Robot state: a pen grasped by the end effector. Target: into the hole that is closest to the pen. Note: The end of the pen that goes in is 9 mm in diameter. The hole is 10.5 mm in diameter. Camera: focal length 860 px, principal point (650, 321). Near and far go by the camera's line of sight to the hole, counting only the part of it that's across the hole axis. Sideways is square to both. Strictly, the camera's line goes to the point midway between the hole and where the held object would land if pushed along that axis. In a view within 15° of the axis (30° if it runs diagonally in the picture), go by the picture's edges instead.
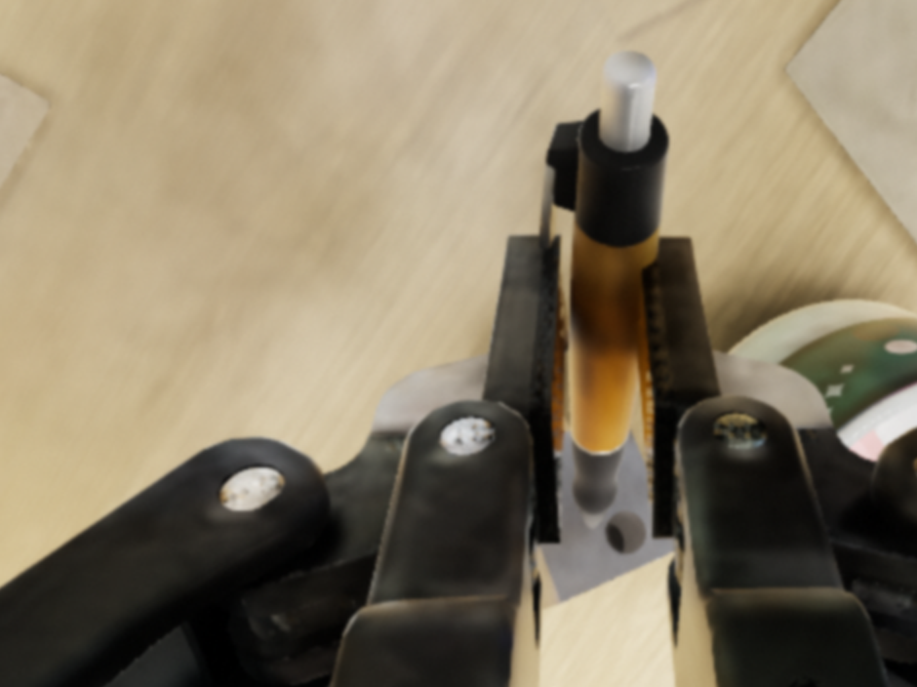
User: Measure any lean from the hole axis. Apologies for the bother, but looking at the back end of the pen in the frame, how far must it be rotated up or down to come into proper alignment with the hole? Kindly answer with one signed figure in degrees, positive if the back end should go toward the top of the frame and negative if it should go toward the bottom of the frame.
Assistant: -16°

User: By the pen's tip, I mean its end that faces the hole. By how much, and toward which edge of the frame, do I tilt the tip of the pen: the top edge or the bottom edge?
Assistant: 16° toward the top edge

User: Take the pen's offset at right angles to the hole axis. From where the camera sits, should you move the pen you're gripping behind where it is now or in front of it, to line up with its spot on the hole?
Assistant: Behind

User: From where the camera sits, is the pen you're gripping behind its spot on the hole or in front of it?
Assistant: In front

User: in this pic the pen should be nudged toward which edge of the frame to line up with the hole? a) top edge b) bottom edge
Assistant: b

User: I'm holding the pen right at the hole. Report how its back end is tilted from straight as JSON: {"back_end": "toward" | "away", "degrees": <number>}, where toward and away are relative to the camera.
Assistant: {"back_end": "toward", "degrees": 8}
